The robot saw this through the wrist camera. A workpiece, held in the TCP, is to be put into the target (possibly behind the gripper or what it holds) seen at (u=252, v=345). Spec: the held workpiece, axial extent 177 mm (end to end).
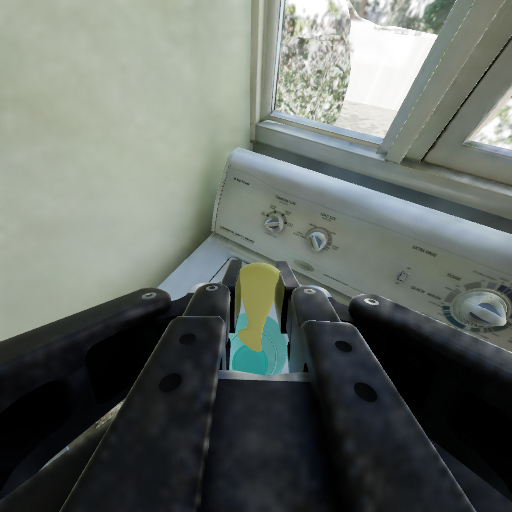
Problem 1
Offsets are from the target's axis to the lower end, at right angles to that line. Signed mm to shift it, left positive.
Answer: 5 mm
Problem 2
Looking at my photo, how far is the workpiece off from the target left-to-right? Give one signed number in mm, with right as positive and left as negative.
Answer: +5 mm
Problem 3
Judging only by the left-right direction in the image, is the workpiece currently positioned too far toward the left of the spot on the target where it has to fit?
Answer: No
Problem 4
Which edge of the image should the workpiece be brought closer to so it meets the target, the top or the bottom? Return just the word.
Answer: top
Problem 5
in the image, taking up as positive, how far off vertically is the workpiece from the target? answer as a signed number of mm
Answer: -8 mm
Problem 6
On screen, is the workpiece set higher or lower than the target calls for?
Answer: lower
